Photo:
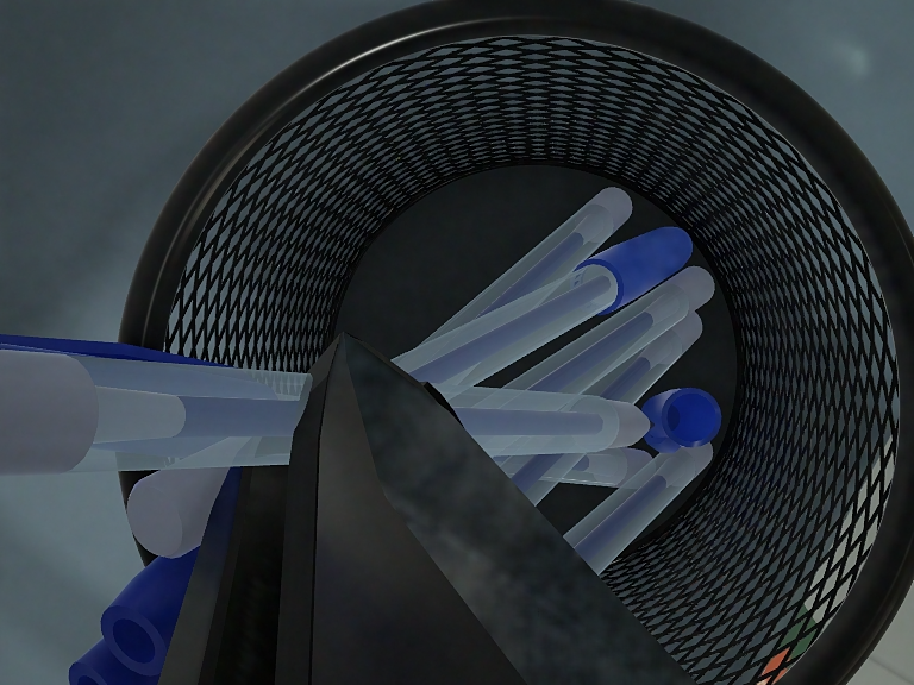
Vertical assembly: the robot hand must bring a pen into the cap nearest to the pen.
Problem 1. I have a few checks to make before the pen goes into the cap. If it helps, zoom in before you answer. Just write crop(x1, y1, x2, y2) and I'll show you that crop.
crop(540, 320, 750, 530)
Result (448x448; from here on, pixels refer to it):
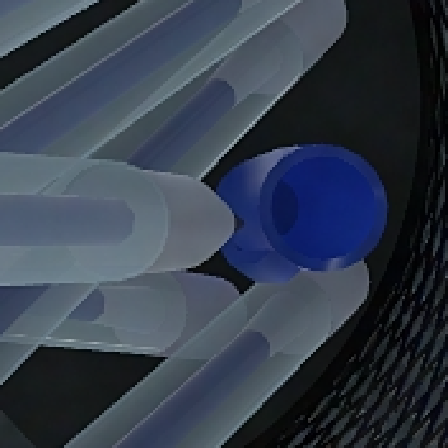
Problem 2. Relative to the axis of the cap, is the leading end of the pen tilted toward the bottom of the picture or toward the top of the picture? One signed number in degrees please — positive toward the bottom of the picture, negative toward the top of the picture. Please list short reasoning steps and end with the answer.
Leading end at (240, 223)
30 mm back along its center line: (81, 220)
If it were straight, that would be at (298, 229)
The difference has a component of 8.1 px toward the top of the picture
At about 16.63 px/mm, that's 8.1 / 16.63 = 0.5 mm
Its rear end leans asin(0.5 / 30) = 1° that way, so its leading end points toward the bottom of the picture
Final answer: 1
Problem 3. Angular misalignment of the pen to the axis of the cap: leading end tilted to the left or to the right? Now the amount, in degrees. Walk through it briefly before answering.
Leading end at (240, 223)
30 mm back along its center line: (81, 220)
If it were straight, that would be at (298, 229)
The difference has a component of 212.2 px to the left
At about 16.82 px/mm, that's 212.2 / 16.82 = 12.6 mm
Its rear end leans asin(12.6 / 30) = 25° that way, so its leading end points to the right
Final answer: 25° right
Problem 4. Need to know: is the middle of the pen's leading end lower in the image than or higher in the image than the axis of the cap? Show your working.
Leading end at (240, 223), cap at (323, 207)
Gap along the axis ≈ 2.8 mm
Pushed straight in, it lands at (236, 223)
Its miss has a component of 15.1 px toward the bottom of the picture
Scale that way ≈ 13.65 px/mm
Offset = 15.1 / 13.65 = 1.1 mm
Final answer: lower
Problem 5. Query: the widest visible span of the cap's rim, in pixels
105
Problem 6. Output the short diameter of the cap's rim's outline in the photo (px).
101
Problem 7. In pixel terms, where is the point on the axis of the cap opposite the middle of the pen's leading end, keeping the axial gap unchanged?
(329, 208)
